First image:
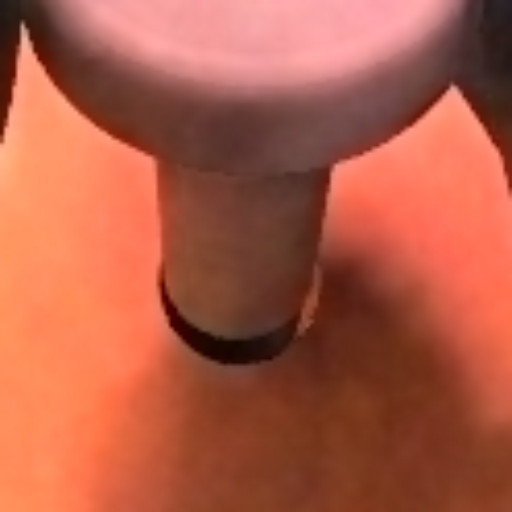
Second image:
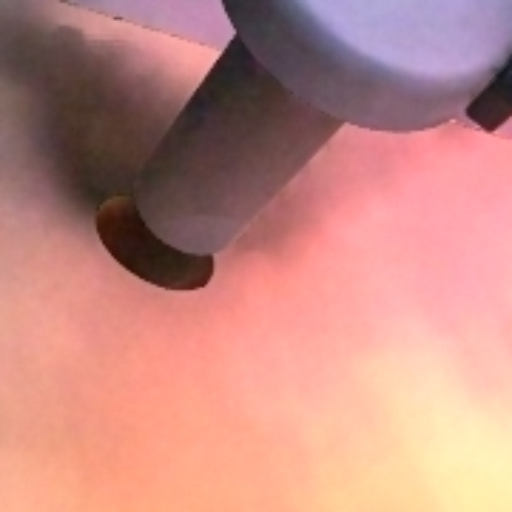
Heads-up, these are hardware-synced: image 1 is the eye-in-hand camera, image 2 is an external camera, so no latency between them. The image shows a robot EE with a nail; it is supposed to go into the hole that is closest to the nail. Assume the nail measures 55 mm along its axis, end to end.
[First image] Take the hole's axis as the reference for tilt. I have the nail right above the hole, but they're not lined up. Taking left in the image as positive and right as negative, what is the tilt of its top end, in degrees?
4°
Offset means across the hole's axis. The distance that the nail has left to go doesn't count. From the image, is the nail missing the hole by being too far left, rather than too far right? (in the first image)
Yes
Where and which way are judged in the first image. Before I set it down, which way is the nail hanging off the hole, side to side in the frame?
Left
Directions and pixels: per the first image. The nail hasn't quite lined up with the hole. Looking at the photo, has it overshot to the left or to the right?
It has overshot to the left.
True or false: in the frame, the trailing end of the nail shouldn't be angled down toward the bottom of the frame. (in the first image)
False
